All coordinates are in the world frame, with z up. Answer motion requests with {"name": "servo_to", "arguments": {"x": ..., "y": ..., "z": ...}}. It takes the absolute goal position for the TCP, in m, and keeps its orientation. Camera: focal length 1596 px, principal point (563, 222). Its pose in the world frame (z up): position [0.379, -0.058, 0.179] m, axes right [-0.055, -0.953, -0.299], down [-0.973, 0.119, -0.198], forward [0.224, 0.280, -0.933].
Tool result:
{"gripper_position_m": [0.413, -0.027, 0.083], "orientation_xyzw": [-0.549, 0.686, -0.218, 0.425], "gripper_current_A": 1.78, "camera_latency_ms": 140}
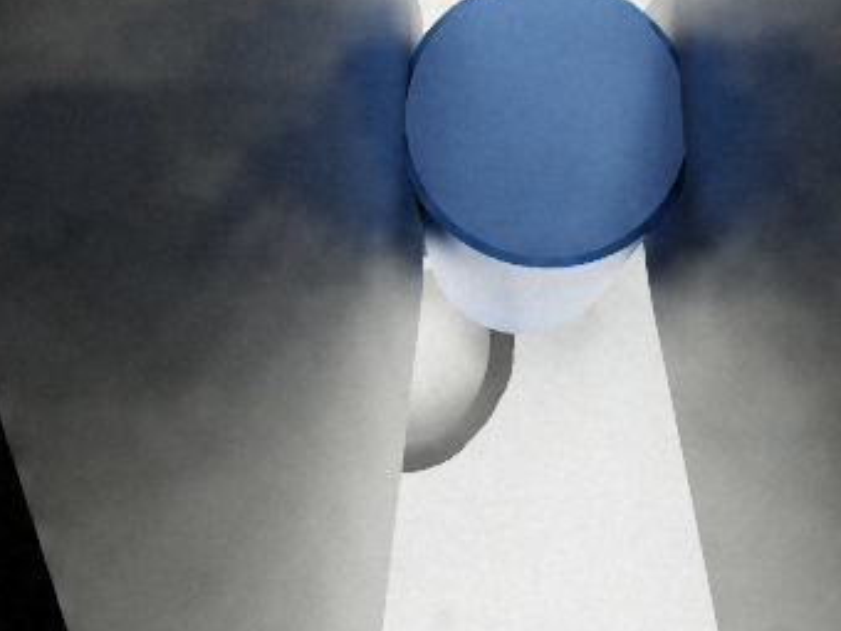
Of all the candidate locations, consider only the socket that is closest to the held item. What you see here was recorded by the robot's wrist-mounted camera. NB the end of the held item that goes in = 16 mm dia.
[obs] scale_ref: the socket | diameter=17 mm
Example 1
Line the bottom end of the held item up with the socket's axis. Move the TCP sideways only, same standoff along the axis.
{"name": "servo_to", "arguments": {"x": 0.406, "y": -0.013, "z": 0.083}}
